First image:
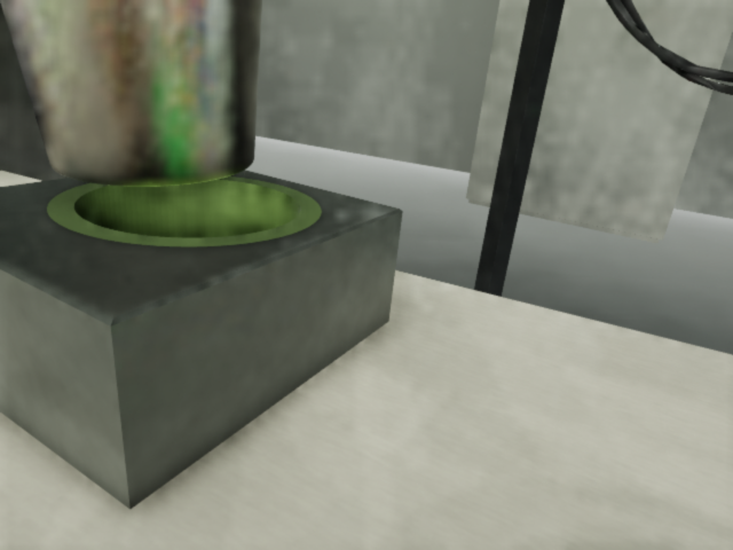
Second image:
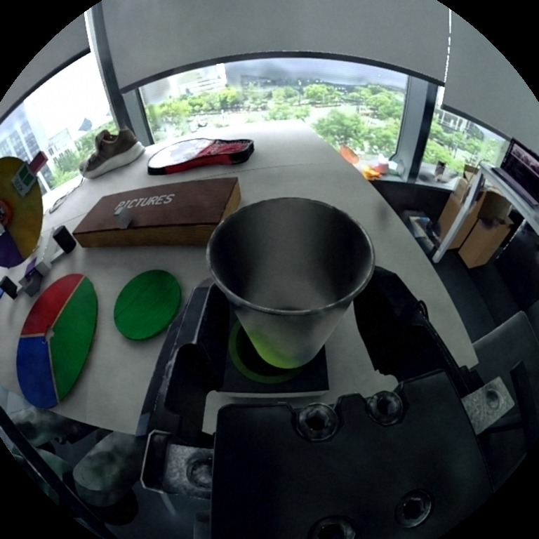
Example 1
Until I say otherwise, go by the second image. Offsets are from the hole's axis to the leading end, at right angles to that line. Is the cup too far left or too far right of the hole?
right
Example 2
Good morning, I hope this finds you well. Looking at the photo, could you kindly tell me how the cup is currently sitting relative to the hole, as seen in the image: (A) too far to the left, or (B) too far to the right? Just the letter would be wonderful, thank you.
B
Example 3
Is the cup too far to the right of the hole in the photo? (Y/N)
Y
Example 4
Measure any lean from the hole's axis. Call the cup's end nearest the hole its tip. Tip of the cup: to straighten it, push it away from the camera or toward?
Away
